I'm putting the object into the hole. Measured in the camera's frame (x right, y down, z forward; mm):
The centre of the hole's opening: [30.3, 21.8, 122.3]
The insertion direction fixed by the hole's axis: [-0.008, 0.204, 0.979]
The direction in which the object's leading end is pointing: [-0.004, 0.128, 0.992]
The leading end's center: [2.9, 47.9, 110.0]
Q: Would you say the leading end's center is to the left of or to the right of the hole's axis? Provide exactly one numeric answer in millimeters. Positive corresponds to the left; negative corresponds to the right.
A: 27.4
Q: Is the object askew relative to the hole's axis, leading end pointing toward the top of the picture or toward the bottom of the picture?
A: Up
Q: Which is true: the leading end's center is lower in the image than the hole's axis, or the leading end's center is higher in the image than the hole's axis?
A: Lower
